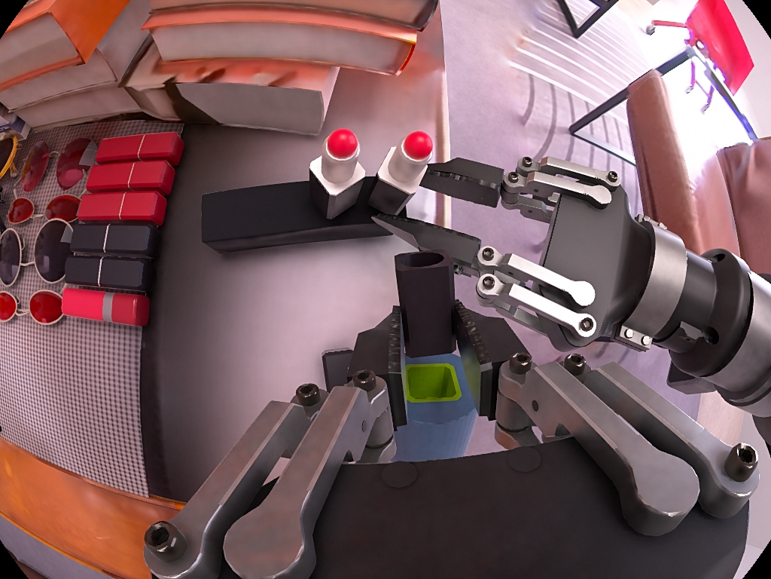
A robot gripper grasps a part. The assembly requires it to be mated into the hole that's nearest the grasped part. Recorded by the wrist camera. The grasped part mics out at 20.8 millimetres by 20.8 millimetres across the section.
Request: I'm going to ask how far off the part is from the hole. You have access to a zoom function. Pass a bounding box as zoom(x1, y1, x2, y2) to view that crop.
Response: zoom(320, 220, 540, 440)
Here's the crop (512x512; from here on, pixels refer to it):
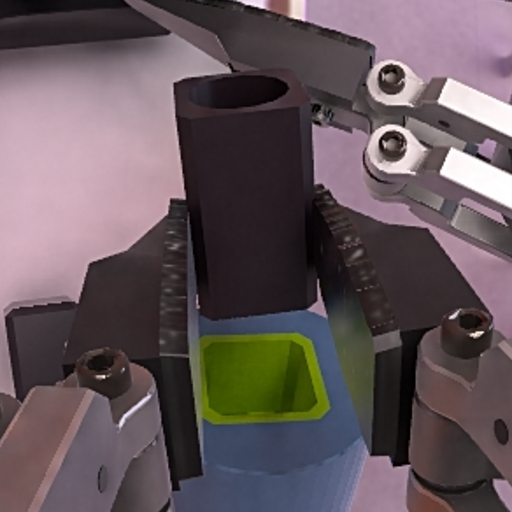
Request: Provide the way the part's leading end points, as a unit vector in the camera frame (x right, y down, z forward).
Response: [0.13, 0.91, 0.39]
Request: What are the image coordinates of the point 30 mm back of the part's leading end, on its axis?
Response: (242, 141)
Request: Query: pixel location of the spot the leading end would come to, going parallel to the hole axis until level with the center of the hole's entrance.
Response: (244, 390)
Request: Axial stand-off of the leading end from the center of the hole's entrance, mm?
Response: 26 mm
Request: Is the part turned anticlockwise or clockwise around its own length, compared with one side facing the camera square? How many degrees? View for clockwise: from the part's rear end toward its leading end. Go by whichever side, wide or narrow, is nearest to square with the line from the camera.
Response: Anticlockwise, 4 degrees
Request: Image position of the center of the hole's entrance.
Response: (258, 375)
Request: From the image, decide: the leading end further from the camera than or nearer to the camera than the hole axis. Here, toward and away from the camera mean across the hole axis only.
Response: Nearer
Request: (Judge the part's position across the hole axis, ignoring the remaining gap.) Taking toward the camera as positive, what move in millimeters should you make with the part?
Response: -5 mm
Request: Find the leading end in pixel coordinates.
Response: (254, 291)
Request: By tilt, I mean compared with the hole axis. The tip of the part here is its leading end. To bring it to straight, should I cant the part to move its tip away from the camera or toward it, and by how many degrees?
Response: Tip away from the camera, 3°
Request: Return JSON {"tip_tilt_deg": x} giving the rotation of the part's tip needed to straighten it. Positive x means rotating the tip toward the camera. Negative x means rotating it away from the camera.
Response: {"tip_tilt_deg": -3}
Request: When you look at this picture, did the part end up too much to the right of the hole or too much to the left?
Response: left
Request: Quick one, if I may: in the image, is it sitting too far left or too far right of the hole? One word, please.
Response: left
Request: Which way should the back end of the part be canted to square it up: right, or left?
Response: It should be canted right.
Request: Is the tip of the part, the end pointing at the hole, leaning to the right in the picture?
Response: Yes
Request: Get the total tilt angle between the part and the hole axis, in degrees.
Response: 8 degrees
